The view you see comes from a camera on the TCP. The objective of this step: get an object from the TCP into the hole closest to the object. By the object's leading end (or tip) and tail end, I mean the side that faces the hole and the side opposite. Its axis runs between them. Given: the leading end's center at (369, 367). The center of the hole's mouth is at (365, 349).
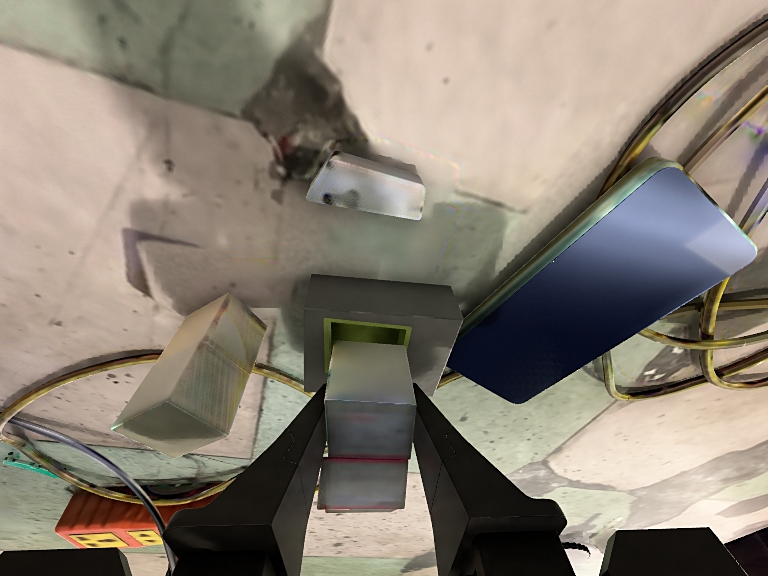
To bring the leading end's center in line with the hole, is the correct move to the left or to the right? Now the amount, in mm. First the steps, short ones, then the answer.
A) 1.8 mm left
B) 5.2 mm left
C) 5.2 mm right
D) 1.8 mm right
Leading end at (369, 367), hole at (365, 349)
Gap along the axis ≈ 11.4 mm
Pushed straight in, it lands at (369, 352)
Its miss has a component of 3.1 px to the right
Scale that way ≈ 1.75 px/mm
Offset = 3.1 / 1.75 = 1.8 mm
Answer: A
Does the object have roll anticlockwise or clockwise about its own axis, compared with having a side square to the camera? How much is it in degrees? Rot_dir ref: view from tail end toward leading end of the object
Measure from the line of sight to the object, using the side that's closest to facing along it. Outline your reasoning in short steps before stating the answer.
Across its leading end, its midline runs from (334, 366) to (404, 369)
Square to the camera, that would run from (334, 368) to (404, 367)
So it's rolled about 3° clockwise
Answer: 3° clockwise
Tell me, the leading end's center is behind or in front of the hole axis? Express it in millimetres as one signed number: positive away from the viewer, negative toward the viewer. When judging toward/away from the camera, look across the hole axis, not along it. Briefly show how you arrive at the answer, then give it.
Leading end at (369, 367), hole at (365, 349)
Gap along the axis ≈ 11.4 mm
Pushed straight in, it lands at (369, 352)
Its miss has a component of 2.4 px away from the viewer
Scale that way ≈ 1.2 px/mm
Offset = 2.4 / 1.2 = 2.0 mm
Answer: 2.0
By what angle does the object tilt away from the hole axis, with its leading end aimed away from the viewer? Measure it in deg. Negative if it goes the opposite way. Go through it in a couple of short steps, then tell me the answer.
If it were straight, the object would be seen about 50° from end-on
It's seen about 38° from end-on
Its tail end leans 50 - 38 = 12° toward the viewer, so its leading end points away from the viewer
Answer: 12
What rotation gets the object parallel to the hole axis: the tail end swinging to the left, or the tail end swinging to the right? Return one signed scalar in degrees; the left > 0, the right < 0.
-1
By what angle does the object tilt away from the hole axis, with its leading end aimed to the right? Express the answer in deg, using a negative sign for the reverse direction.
1
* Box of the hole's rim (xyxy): [326, 322, 409, 373]
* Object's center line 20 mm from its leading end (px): (369, 394)
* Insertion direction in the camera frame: [-0.06, -0.59, 0.81]
